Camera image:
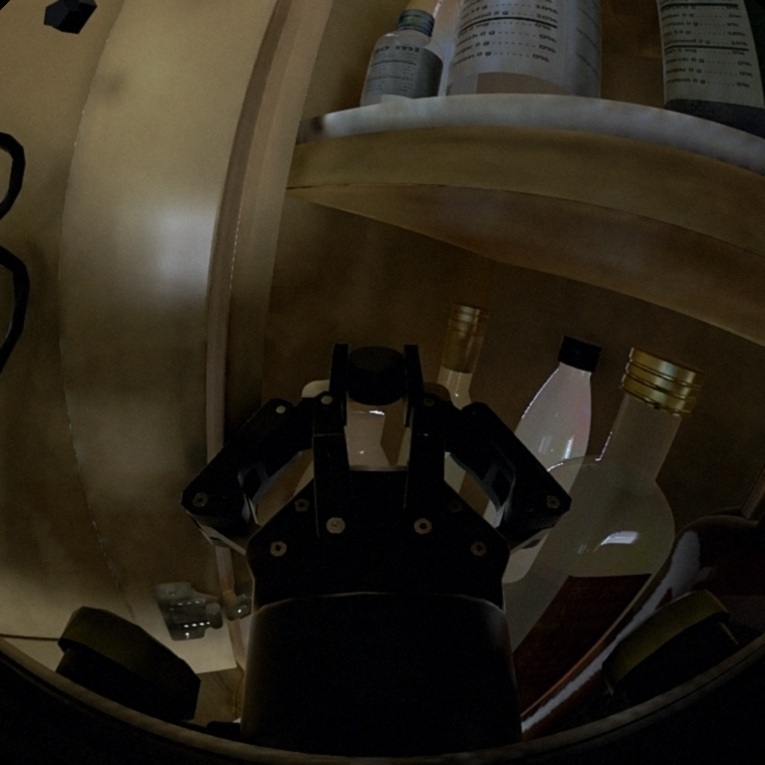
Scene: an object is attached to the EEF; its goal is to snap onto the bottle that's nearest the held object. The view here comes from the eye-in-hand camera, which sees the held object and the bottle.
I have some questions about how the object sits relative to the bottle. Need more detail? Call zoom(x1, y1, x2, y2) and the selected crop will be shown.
zoom(310, 340, 440, 470)
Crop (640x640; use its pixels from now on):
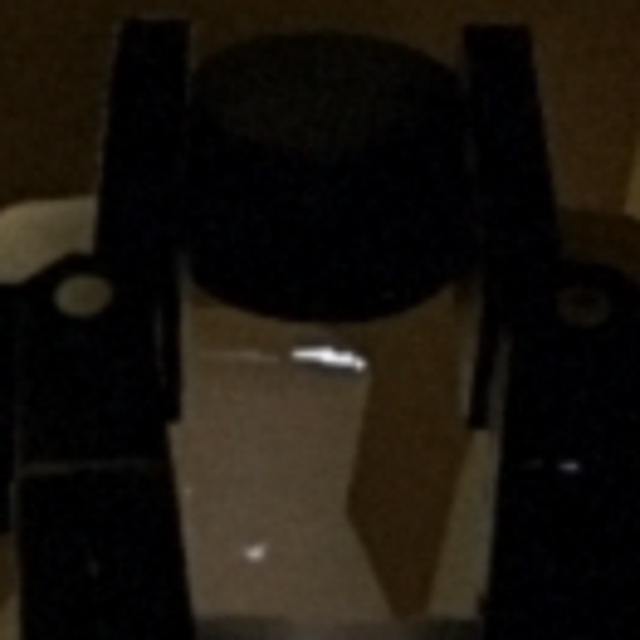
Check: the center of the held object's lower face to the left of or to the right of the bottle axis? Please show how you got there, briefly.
Bottom at (319, 249), bottle at (255, 355)
Gap along the axis ≈ 13.1 mm
Pushed straight on, it lands at (299, 361)
Its miss has a component of 44.0 px to the right
Scale that way ≈ 9.3 px/mm
Offset = 44.0 / 9.3 = 4.7 mm
=> right
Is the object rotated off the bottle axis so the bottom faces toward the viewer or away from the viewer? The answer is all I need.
away
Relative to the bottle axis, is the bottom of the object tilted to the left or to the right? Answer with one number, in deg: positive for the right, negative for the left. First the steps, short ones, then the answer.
Bottom at (319, 249)
10 mm back along its center line: (322, 165)
If it were straight, that would be at (336, 159)
The difference has a component of 12.8 px to the left
At about 9.72 px/mm, that's 12.8 / 9.72 = 1.3 mm
Its top leans asin(1.3 / 10) = 7° that way, so its bottom points to the right
=> 7
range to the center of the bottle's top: 19.4 cm
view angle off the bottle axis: 66°
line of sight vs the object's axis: 59°
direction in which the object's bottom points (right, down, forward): [-0.04, 0.87, 0.49]
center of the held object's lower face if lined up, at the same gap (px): (275, 242)
